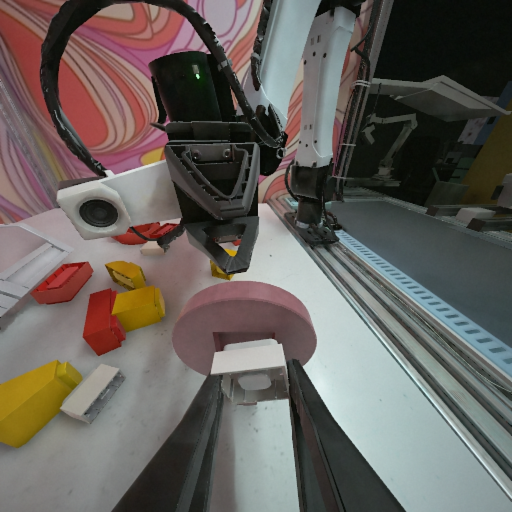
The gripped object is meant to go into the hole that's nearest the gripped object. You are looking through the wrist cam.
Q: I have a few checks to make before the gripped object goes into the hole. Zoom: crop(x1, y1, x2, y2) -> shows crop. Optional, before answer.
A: crop(180, 280, 340, 440)
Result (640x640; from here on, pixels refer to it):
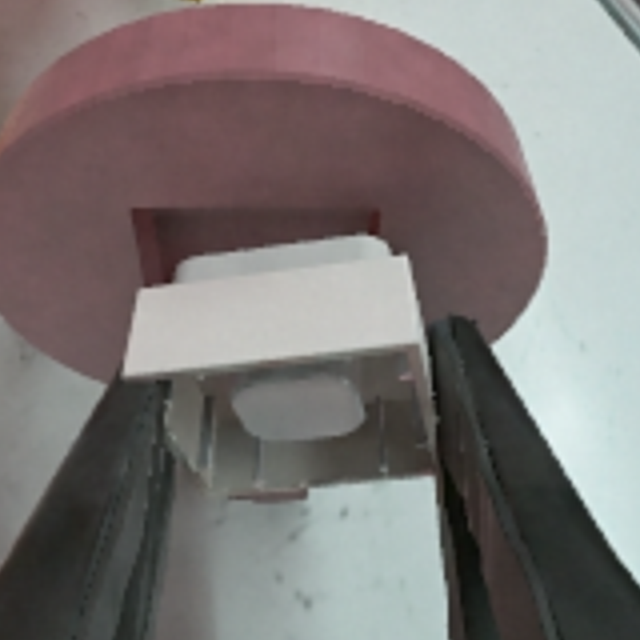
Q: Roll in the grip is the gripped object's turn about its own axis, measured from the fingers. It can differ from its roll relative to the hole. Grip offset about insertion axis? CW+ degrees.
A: -12°
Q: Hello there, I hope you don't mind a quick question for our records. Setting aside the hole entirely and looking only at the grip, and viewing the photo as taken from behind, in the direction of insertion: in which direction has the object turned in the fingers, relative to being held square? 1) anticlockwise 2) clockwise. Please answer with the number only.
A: 1
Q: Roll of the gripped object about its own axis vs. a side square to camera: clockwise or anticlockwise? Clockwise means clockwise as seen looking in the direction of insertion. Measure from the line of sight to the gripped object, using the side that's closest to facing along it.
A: anticlockwise
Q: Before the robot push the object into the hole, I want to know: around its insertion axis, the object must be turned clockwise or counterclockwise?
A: Clockwise
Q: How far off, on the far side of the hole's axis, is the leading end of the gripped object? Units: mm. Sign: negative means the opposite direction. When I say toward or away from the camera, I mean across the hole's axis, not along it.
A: -4.5
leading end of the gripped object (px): (298, 304)
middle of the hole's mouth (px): (258, 280)
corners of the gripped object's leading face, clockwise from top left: (168, 258), (385, 229), (412, 345), (225, 367)
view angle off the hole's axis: 60°
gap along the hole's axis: 5.7 mm
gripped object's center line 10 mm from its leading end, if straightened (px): (297, 389)
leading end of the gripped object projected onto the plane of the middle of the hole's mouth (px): (298, 262)
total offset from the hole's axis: 7.1 mm
